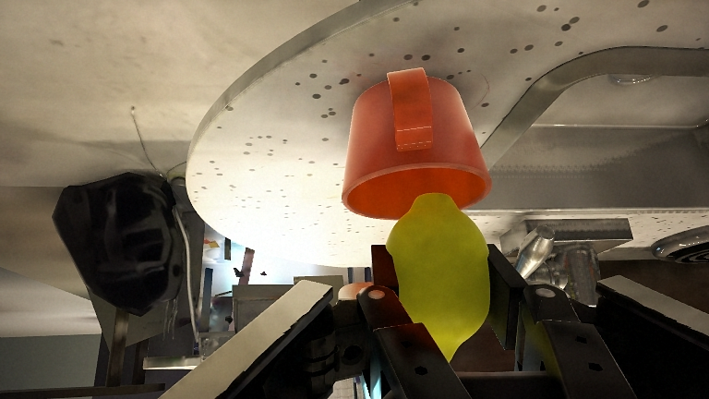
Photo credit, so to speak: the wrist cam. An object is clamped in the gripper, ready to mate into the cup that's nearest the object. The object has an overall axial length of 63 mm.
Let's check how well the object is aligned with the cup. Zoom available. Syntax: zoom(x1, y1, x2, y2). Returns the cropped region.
zoom(300, 50, 580, 330)
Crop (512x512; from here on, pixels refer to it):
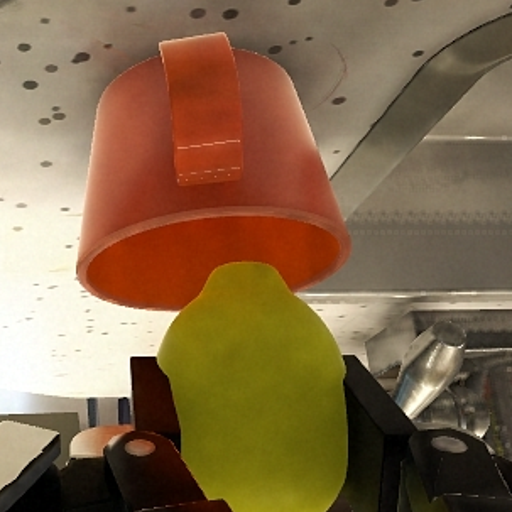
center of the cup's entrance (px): (211, 270)
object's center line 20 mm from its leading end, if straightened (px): (255, 356)
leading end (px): (243, 263)

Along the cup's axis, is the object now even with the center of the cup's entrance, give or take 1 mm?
yes

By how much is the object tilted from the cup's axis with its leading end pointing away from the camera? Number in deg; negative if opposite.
-5.4
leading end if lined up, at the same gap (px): (211, 271)
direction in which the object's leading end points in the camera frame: [0.01, -0.97, 0.26]
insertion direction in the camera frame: [-0.05, -0.93, 0.36]
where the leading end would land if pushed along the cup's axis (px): (243, 262)

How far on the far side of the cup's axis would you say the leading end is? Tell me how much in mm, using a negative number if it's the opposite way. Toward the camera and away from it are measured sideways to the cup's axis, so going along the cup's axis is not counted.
-2.6

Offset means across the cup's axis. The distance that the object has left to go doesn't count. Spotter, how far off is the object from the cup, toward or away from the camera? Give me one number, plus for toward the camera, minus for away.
+2.6 mm
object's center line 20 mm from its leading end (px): (247, 358)
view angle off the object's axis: 74.7°
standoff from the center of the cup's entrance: 0.4 mm
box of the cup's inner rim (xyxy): [86, 217, 340, 310]
